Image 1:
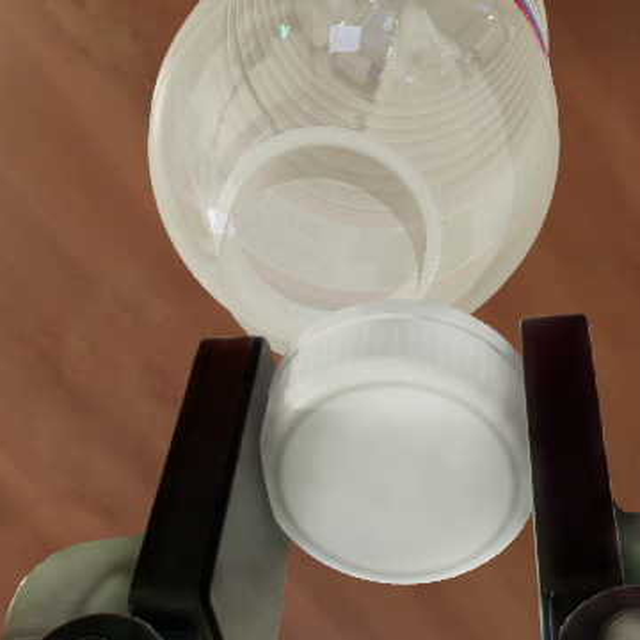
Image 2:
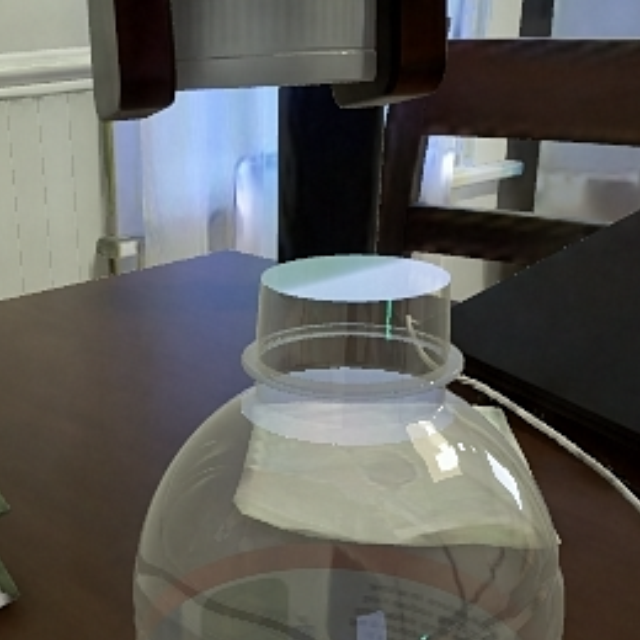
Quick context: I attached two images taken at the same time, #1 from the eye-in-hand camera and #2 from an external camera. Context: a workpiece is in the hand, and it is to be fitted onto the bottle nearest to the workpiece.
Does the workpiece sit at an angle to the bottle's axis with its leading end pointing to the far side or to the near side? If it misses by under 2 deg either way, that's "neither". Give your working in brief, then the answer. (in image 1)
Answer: If it were straight, the workpiece would be seen about 31° from end-on
It's seen about 35° from end-on
Its tail end leans 35 - 31 = 4° to the far side, so its leading end points to the near side
So: Near side

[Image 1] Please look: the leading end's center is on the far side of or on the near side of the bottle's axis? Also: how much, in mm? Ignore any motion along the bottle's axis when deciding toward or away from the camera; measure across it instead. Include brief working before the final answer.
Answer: Image 1: leading end at (403, 416), bottle at (317, 273)
Image 2: leading end at (259, 86), bottle at (354, 276)
Let g be the gap along the axis, d the offset away from image 1's camera, and s the offset to the right in image 1
s ≈ 12.7 mm
In image 1 it looks 11.8 mm out along the axis: 0.43 g + 0.9 d - 0.09 s = 11.8
In image 2 it looks 23.6 mm out along the axis: 0.97 g + 0.24 d - 0.02 s = 23.6
Solving: g = 23.9 mm, d = 3.0 mm
So: 3.0 mm to the far side

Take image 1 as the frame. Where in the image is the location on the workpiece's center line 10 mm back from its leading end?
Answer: (397, 473)

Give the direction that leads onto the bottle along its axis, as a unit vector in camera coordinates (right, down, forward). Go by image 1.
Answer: [0.09, -0.47, 0.88]

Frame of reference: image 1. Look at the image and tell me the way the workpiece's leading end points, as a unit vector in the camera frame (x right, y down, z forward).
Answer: [0.09, -0.53, 0.84]

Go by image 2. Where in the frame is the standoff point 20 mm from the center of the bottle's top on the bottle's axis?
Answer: (361, 116)

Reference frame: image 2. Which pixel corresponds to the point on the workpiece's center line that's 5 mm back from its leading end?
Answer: (259, 43)

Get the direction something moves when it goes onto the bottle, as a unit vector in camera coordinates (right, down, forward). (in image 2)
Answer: [0.05, 0.90, 0.43]

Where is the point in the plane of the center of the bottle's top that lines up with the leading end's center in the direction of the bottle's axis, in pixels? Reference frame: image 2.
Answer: (258, 271)

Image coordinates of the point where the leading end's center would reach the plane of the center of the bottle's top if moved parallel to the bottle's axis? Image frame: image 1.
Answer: (414, 317)
